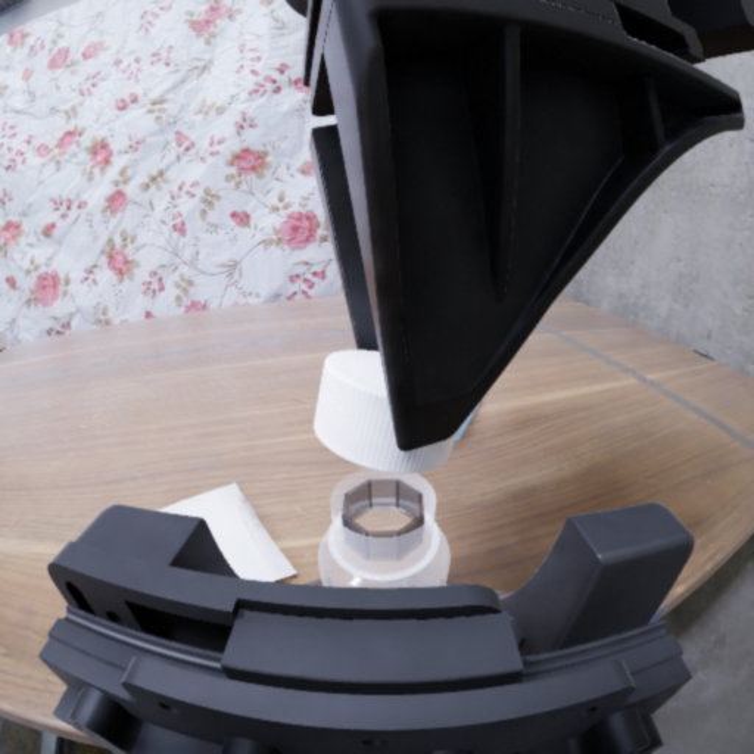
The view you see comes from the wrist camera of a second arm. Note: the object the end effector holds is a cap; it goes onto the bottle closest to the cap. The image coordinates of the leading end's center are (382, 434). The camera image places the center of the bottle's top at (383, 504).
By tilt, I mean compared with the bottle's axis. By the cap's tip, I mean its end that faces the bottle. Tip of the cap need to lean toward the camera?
No
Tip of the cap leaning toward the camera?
Yes
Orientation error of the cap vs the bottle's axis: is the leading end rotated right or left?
left
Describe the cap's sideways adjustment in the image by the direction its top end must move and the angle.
Left, 13°
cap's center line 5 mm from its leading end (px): (386, 418)
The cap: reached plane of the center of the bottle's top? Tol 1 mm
no
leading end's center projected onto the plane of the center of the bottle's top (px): (383, 504)
